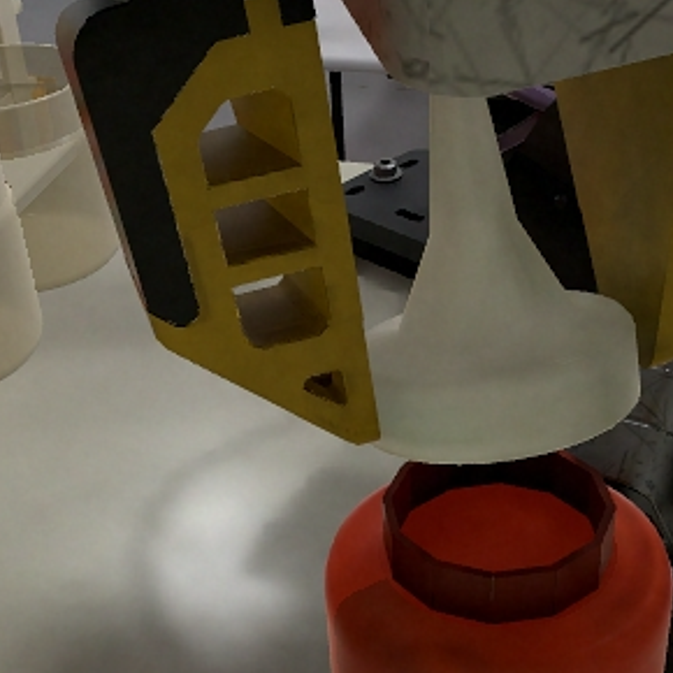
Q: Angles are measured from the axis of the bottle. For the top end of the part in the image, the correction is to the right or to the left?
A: right
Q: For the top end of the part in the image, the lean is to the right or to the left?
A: left
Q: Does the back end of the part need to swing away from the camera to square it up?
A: No
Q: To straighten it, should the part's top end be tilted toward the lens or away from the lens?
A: Toward the lens, 14 degrees.
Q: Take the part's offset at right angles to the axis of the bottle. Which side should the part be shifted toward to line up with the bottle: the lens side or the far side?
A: the lens side
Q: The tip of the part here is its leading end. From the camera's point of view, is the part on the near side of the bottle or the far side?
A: The far side.
